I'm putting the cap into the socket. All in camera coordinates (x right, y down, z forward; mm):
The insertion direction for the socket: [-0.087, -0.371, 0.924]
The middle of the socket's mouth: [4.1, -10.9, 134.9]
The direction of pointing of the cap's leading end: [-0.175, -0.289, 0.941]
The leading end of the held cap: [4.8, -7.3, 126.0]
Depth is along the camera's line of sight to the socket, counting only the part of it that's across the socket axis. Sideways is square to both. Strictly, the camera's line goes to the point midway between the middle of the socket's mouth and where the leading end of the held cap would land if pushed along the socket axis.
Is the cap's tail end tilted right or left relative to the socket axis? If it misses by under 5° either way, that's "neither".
right

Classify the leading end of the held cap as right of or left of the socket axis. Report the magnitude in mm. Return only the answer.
0 mm

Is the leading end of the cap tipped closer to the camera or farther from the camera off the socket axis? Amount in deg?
2.7° farther
